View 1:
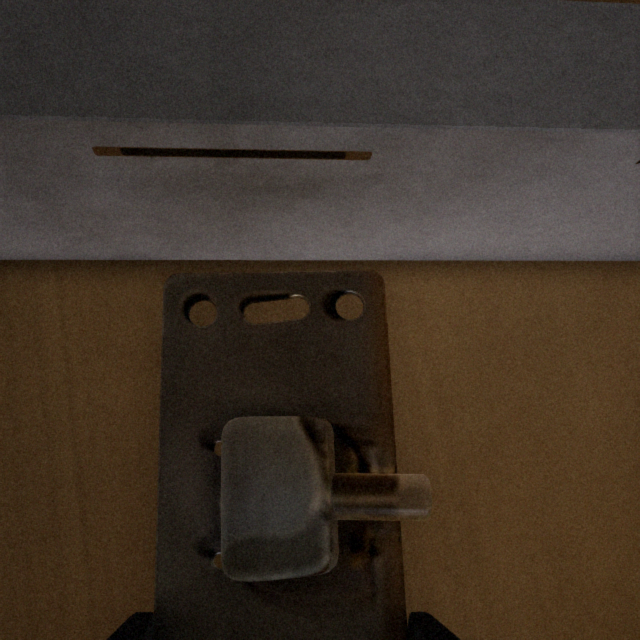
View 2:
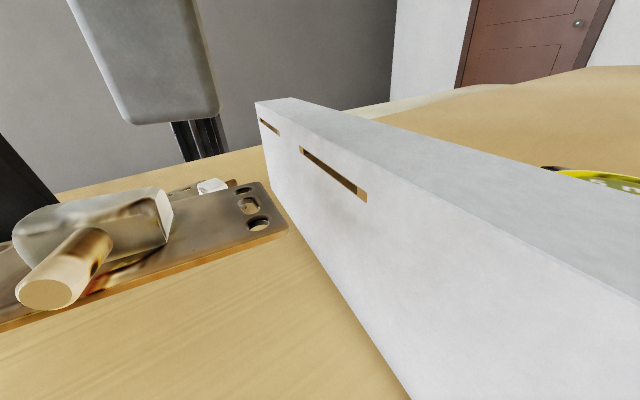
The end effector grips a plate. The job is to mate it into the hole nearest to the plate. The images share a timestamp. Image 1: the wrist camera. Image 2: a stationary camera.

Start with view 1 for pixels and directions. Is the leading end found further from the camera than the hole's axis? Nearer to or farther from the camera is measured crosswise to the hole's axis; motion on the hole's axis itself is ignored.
yes
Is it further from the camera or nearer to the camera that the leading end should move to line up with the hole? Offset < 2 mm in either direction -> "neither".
nearer
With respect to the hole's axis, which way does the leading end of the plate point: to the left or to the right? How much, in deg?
0 degrees
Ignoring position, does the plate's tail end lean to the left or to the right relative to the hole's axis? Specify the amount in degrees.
0 degrees
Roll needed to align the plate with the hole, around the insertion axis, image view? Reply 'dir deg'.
cw 6
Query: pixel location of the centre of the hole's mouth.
(235, 153)
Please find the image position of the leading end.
(272, 270)
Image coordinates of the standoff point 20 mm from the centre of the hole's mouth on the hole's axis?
(235, 259)
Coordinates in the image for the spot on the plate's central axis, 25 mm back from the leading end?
(275, 411)
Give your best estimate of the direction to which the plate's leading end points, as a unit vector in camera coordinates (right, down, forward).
[-0.04, -0.97, 0.26]
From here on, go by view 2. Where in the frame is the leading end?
(273, 200)
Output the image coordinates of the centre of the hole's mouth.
(324, 167)
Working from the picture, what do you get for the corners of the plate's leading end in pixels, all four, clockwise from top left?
(259, 180), (293, 225), (294, 231), (260, 184)
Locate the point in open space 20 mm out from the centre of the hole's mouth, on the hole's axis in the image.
(268, 181)
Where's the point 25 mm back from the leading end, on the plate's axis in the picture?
(181, 226)
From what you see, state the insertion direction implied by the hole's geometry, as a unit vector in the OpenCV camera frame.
[0.90, -0.27, 0.34]
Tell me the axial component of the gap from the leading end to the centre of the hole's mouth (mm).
21 mm
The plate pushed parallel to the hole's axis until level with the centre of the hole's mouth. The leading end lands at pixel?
(334, 183)
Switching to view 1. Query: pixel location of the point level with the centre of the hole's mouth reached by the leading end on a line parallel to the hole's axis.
(270, 163)
